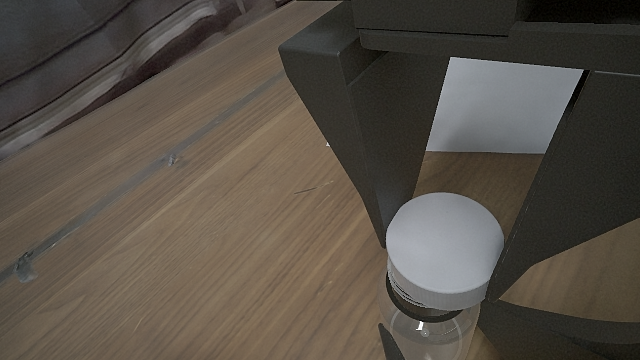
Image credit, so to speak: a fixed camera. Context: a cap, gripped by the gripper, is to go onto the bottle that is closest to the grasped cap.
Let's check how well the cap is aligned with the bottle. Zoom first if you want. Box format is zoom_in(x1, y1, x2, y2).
zoom_in(380, 170, 570, 360)
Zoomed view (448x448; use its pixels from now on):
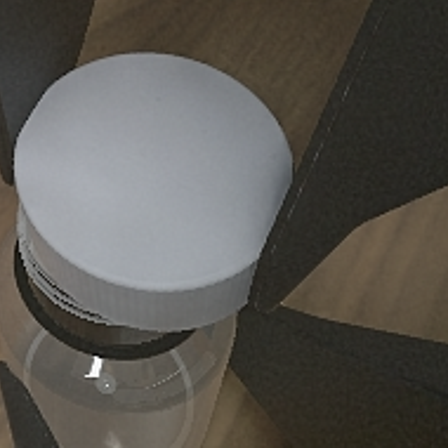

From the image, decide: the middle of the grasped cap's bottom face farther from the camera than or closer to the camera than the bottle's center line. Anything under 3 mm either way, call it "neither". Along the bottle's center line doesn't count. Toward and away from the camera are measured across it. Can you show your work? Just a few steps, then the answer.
Leading end at [150, 217], bottle at [111, 216]
Gap along the axis ≈ 13.5 mm
Pushed straight on, it lands at [146, 259]
Its miss has a component of 37.7 px closer to the camera
Scale that way ≈ 5.13 px/mm
Offset = 37.7 / 5.13 = 7.3 mm
Answer: closer

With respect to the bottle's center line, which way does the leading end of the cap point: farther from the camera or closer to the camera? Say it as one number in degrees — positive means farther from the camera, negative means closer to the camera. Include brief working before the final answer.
If it were straight, the cap would be seen about 32° from end-on
It's seen about 24° from end-on
Its top leans 32 - 24 = 8° closer to the camera, so its leading end points farther from the camera
Answer: +8

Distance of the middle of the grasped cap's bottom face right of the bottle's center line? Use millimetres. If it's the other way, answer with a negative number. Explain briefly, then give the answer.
Leading end at [150, 217], bottle at [111, 216]
Gap along the axis ≈ 13.5 mm
Pushed straight on, it lands at [146, 259]
Its miss has a component of 37.9 px right
Scale that way ≈ 6.17 px/mm
Offset = 37.9 / 6.17 = 6.1 mm
Answer: +6.1
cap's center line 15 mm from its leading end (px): [149, 173]
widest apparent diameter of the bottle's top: 198 px
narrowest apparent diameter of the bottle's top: 160 px
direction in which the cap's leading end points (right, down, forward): [0.30, 0.60, 0.74]
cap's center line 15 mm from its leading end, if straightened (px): [155, 161]
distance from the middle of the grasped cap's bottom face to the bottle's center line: 9.6 mm
